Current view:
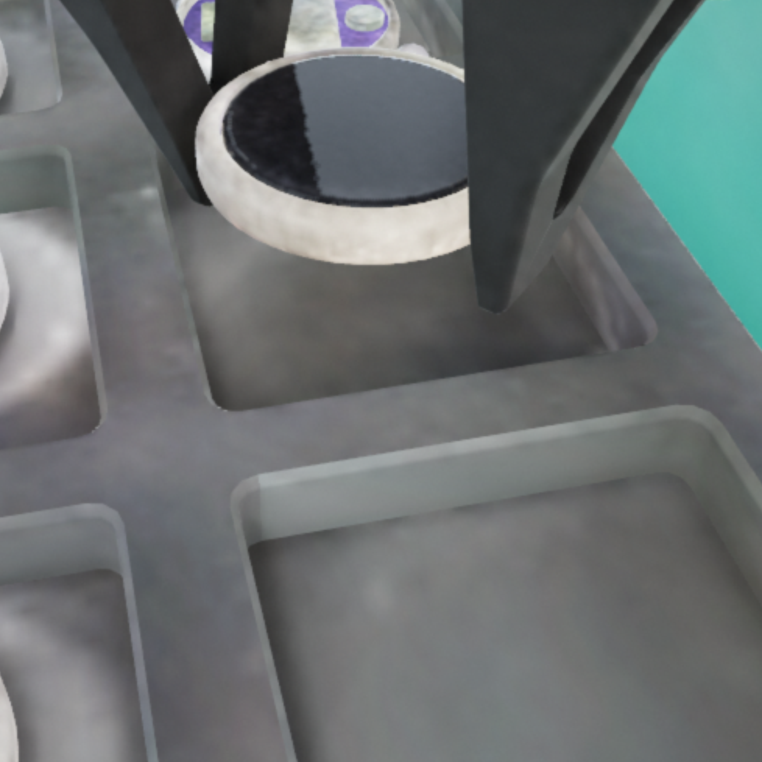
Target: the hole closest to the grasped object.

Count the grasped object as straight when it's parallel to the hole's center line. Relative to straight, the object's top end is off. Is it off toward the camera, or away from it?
away

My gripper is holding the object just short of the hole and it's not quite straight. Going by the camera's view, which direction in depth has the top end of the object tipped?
Away from the camera

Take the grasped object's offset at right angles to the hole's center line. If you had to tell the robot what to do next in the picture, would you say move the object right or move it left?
I'd say move it right.

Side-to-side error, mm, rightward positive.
-2.9 mm

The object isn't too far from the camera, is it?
No, it isn't.

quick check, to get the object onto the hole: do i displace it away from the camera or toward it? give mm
away from the camera, 4.9 mm

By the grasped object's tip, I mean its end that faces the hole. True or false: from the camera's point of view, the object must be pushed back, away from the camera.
True
